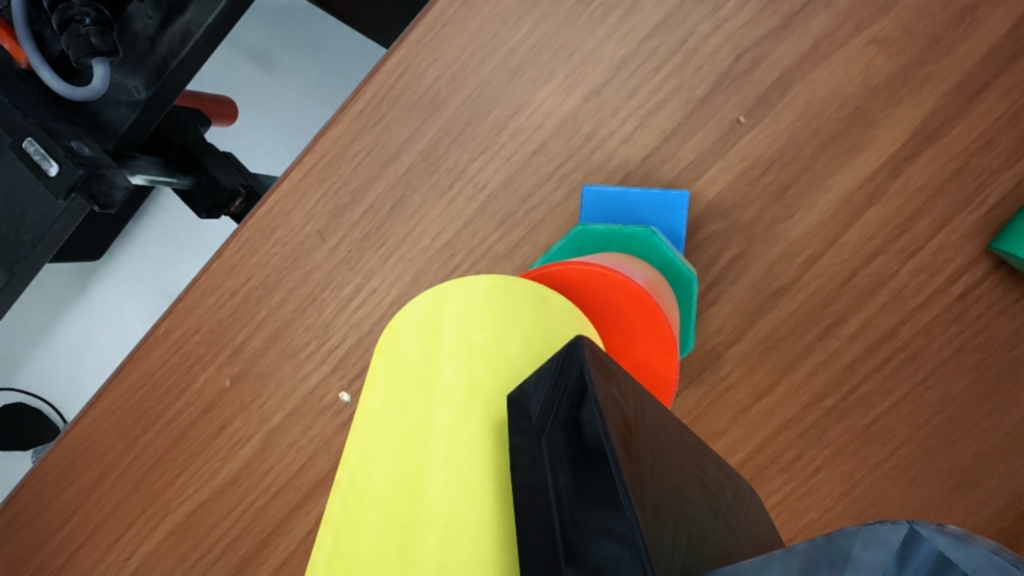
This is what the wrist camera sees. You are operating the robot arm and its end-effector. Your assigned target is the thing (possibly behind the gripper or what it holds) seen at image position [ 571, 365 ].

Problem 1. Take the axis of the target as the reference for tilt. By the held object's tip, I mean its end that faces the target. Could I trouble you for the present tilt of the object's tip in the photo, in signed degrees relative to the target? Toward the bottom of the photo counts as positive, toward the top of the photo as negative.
-18.4°

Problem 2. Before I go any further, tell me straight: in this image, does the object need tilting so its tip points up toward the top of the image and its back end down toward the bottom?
No

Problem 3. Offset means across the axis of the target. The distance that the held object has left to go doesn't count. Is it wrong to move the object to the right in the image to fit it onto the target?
No

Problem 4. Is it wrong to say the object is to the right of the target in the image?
Yes

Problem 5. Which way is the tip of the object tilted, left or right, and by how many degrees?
Left, 13.9 degrees

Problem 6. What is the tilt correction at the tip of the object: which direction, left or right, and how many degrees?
Right, 13.9°
